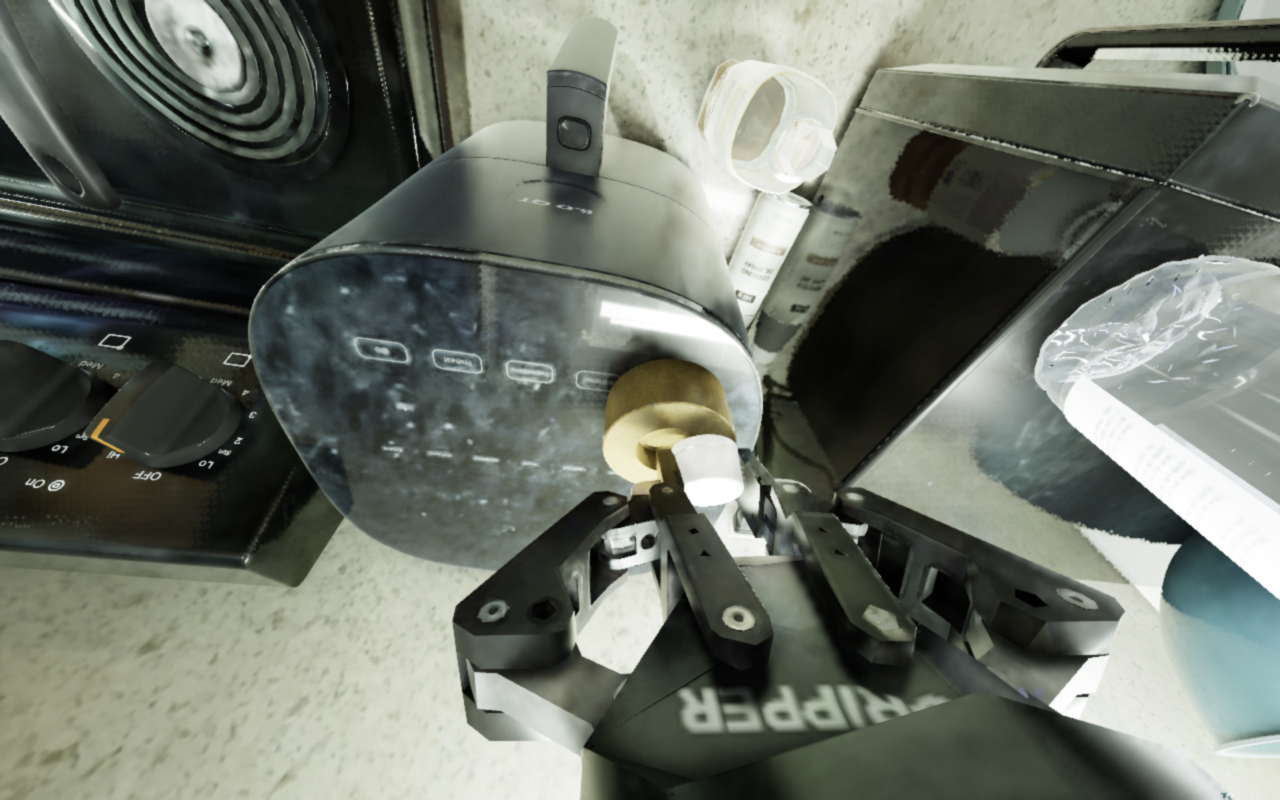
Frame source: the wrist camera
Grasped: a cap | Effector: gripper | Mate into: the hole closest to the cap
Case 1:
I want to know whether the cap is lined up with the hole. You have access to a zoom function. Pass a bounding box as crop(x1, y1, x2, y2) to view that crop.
crop(570, 360, 820, 610)
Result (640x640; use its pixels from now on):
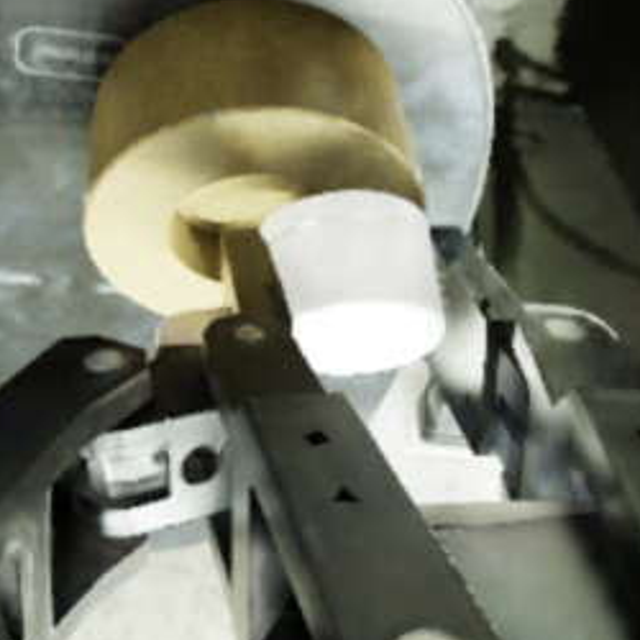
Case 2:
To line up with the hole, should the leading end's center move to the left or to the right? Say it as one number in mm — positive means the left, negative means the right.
15
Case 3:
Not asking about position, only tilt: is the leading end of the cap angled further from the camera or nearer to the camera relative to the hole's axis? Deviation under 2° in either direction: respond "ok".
Nearer
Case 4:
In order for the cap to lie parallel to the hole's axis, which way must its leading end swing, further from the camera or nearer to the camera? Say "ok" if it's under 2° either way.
Further
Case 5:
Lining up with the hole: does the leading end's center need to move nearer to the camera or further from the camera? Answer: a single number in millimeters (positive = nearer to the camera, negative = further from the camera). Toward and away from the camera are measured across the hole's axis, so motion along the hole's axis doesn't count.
-3
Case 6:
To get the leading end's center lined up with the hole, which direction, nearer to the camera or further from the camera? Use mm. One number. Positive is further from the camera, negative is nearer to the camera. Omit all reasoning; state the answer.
3
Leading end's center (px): (341, 234)
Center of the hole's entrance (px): (254, 233)
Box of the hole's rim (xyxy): [167, 174, 340, 285]
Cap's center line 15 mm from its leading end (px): (352, 315)
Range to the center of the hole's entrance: 17.3 cm
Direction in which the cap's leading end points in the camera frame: [-0.02, -0.80, 0.60]
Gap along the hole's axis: 4 mm
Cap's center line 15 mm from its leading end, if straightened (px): (353, 307)
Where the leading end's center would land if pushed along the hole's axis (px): (338, 215)
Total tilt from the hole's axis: 10.1°
